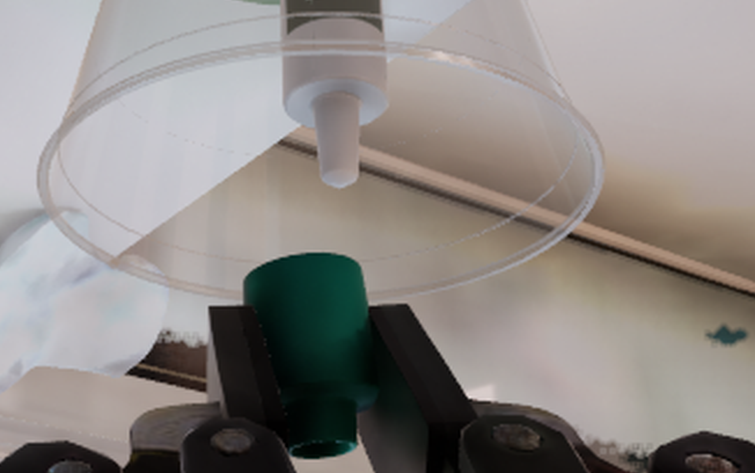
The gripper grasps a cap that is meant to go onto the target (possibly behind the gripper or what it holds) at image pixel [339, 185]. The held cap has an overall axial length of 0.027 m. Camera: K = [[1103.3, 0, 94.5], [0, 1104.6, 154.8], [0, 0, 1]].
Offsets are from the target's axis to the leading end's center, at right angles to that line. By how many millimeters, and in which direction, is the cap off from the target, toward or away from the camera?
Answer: 4.7 mm toward the camera
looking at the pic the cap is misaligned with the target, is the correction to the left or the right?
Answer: to the right
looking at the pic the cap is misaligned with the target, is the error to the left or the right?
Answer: to the left
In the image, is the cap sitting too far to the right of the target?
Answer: No
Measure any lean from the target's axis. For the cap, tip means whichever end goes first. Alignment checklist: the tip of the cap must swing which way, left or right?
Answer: right
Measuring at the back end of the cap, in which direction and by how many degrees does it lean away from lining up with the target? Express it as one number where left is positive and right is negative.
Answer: -4°
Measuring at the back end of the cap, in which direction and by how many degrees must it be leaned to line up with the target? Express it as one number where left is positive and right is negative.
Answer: +4°
